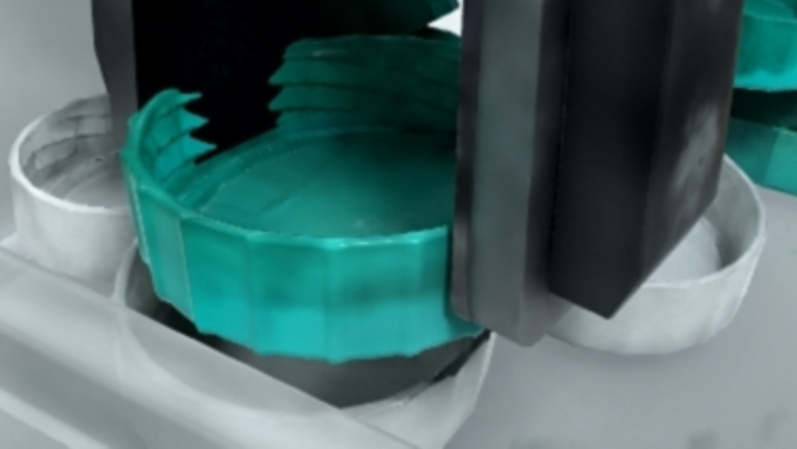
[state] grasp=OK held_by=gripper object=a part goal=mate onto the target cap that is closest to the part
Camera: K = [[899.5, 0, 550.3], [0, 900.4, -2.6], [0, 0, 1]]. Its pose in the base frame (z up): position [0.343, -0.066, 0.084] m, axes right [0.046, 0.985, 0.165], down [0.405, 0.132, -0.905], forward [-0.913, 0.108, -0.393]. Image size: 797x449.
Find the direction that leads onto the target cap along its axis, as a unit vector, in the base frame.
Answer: [0.00, 0.00, -1.00]

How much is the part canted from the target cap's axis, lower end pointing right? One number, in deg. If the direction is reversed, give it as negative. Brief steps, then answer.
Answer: Lower end at (364, 225)
10 mm back along its center line: (365, 134)
If it were straight, that would be at (373, 139)
The difference has a component of 8.3 px left
At about 10.81 px/mm, that's 8.3 / 10.81 = 0.8 mm
Its back end leans asin(0.8 / 10) = 5° that way, so its lower end points right
So: 5

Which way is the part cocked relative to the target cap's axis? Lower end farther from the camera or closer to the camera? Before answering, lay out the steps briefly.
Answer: If it were straight, the part would be seen about 51° from end-on
It's seen about 56° from end-on
Its back end leans 56 - 51 = 5° farther from the camera, so its lower end points closer to the camera
So: Closer

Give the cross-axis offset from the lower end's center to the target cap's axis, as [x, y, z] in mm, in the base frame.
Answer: [-5.6, -4.7, 0.0]

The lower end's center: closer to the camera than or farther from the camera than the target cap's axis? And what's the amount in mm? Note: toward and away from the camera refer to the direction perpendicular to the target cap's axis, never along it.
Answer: Closer, 6.1 mm

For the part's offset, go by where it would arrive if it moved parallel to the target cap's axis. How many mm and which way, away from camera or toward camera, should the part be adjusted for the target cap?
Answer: 6.1 mm away from the camera.

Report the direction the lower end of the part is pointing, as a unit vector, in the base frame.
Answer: [0.07, 0.08, -0.99]

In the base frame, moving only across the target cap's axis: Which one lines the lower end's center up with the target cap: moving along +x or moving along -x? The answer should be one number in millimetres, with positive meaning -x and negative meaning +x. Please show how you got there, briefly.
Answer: Move right ≈ -4.1 mm, along [-0.10, 0.99, 0.00]
Move farther from the camera ≈ 6.1 mm, along [-0.99, -0.10, 0.00]
x: -4.1 × -0.1 + 6.1 × -0.99 = -5.6 mm
So: 5.6

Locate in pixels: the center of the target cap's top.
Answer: (320, 266)

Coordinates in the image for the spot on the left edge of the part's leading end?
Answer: (148, 231)

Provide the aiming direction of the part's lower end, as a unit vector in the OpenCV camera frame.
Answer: [-0.08, 0.94, 0.33]

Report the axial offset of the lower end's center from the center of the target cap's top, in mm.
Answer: 10.5 mm

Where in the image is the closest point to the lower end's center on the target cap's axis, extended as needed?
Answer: (326, 186)

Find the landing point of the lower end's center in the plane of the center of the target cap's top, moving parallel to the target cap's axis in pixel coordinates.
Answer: (356, 307)
